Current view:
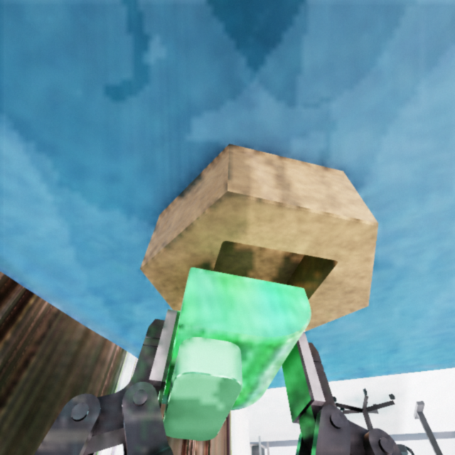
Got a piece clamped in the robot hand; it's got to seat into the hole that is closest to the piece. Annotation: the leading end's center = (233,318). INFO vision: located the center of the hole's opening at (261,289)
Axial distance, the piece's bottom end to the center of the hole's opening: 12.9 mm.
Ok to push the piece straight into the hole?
Not yet. Tilt the piece's tail end 9° to the far side, pivoting on its leading end. Move the piece 17 mm right and 9 mm to the near side. Then guide it straight in.
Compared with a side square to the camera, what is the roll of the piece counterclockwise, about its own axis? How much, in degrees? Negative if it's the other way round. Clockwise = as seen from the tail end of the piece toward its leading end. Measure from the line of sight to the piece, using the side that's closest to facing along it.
-15
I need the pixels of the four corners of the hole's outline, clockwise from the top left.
(222,239), (339,261), (288,324), (200,311)
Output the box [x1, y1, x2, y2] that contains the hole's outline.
[200, 239, 339, 324]
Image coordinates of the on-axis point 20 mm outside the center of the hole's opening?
(264,320)
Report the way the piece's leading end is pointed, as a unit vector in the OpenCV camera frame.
[0.01, -0.52, 0.85]
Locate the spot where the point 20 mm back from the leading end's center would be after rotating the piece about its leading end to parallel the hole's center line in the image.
(233,353)
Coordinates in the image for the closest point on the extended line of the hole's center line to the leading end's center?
(263,309)
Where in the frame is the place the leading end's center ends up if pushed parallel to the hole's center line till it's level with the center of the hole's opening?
(233,298)
